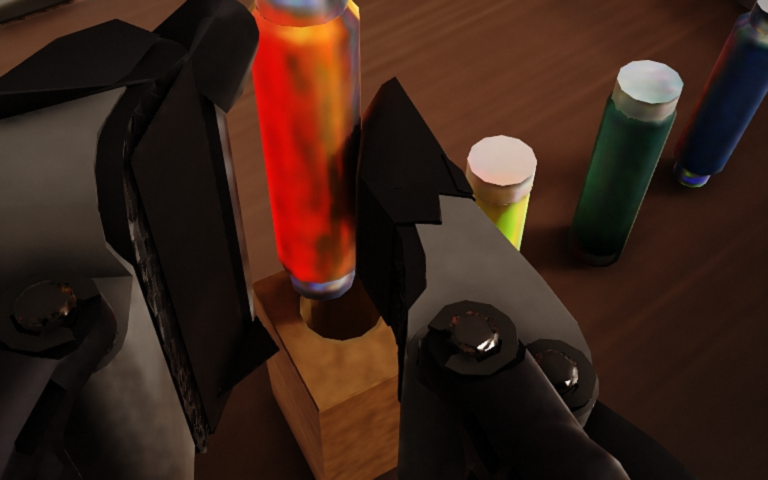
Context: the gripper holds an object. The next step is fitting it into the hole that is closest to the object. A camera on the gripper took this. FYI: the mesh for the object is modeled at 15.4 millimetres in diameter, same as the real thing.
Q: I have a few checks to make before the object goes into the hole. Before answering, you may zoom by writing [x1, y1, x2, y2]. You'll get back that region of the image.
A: [150, 0, 560, 410]
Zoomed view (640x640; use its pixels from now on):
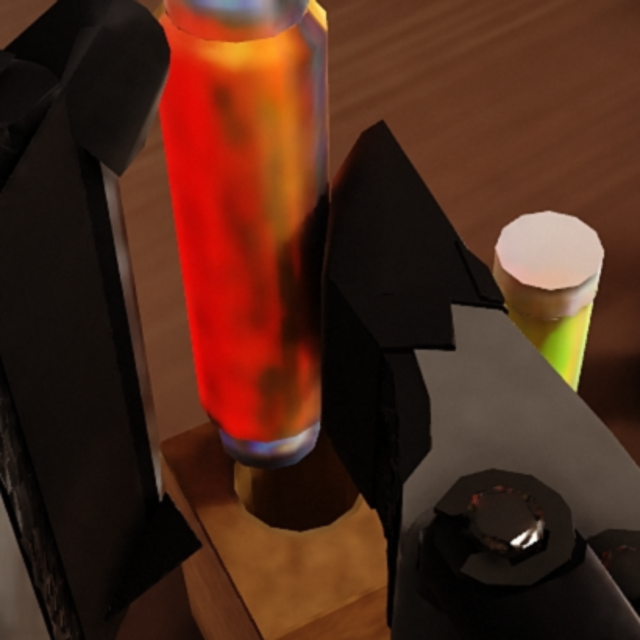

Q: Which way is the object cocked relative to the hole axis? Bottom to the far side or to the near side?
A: Near side

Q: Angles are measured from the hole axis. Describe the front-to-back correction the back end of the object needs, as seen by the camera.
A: Leaning toward the camera

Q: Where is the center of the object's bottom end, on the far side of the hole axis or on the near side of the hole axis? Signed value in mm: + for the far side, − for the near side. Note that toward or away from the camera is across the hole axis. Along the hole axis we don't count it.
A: 2.8

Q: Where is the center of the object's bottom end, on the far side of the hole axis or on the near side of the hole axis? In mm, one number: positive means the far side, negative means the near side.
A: 2.8

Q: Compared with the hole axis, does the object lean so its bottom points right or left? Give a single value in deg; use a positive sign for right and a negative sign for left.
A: 0

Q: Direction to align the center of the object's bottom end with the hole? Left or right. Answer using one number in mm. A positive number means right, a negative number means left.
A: 3.3

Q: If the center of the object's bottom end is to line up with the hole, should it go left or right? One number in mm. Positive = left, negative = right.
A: -3.3

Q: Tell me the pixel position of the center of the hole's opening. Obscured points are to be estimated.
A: [299, 474]

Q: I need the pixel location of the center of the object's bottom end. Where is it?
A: [269, 429]

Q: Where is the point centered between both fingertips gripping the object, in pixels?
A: [251, 198]

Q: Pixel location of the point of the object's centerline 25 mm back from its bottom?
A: [257, 277]

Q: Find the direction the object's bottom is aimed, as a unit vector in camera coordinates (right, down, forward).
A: [-0.01, 0.67, 0.74]

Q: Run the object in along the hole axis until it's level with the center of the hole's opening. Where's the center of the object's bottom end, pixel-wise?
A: [271, 455]

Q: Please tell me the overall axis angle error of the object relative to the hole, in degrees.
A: 5
